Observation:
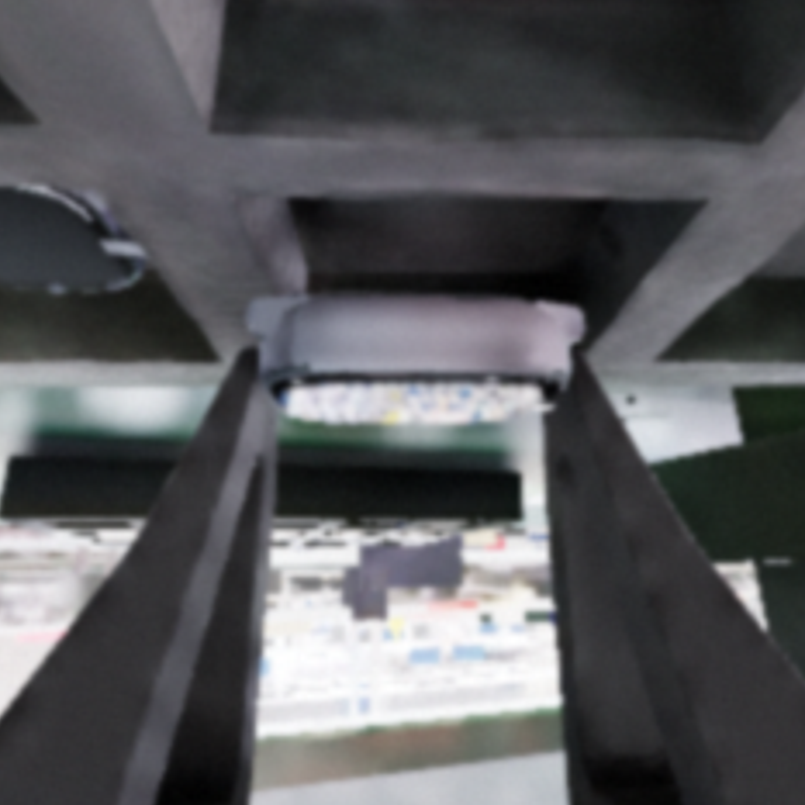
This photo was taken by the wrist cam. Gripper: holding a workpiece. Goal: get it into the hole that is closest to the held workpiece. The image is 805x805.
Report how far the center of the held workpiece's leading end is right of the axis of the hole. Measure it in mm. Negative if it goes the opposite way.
-7.0

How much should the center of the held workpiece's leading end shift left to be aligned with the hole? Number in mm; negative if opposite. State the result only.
-7.0

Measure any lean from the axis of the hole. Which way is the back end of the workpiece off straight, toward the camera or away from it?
Away from the camera, by 4.9°.

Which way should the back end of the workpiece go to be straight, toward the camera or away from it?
Toward the camera, by 4.9°.

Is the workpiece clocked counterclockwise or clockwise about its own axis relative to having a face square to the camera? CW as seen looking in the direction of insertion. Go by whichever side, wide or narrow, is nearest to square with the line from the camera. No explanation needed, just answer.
Clockwise
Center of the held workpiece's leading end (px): [412, 320]
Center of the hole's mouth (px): [454, 301]
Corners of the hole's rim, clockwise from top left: [223, 193], [711, 197], [581, 361], [302, 363]
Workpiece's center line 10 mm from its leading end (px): [413, 380]
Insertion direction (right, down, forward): [-0.03, -0.93, 0.35]
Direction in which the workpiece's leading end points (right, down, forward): [-0.02, -0.96, 0.27]
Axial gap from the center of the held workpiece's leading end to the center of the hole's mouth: 3.1 mm
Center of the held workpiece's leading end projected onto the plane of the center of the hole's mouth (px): [412, 303]
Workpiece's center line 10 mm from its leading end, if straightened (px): [413, 378]
